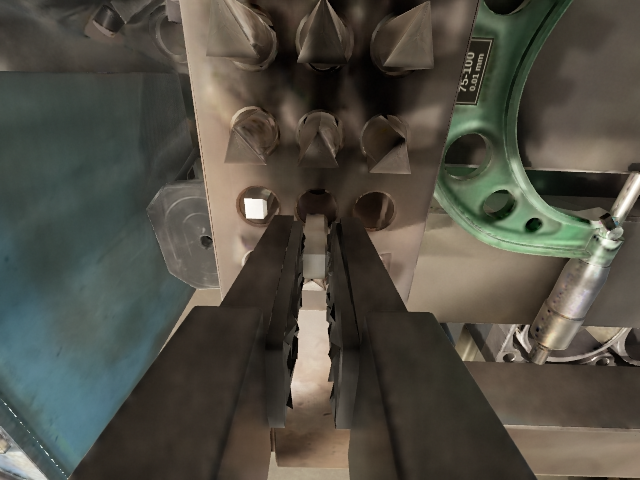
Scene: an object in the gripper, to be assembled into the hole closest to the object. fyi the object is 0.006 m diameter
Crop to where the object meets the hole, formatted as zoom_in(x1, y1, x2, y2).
zoom_in(260, 180, 390, 310)
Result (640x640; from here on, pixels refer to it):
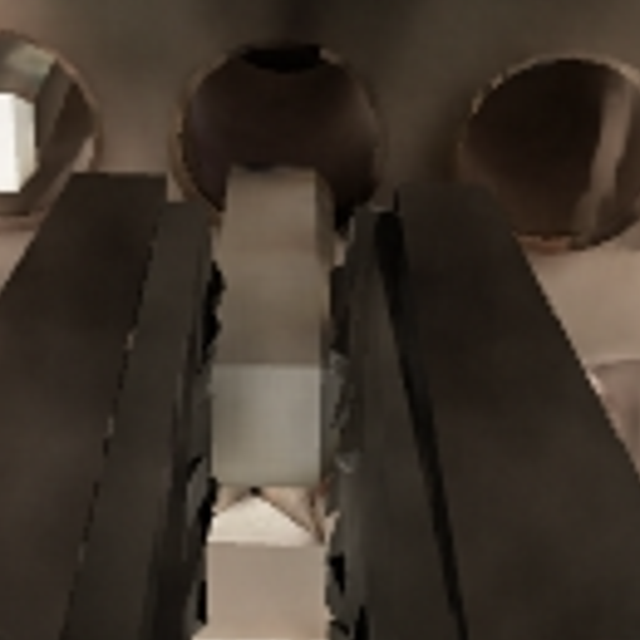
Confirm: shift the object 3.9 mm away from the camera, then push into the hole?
Not yet. That move goes the wrong way. Tilt the object's back end 5 deg away from the camera, pivoting on its leading end. Move the object 3.9 mm towards the camera. Then guide it straight in.
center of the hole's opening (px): [278, 146]
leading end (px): [280, 212]
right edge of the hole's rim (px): [379, 151]
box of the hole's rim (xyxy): [178, 49, 378, 236]
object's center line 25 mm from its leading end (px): [274, 410]
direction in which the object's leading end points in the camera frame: [0.00, -0.40, 0.91]
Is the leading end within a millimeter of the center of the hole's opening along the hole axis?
yes
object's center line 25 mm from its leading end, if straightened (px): [270, 450]
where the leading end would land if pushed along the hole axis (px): [280, 206]
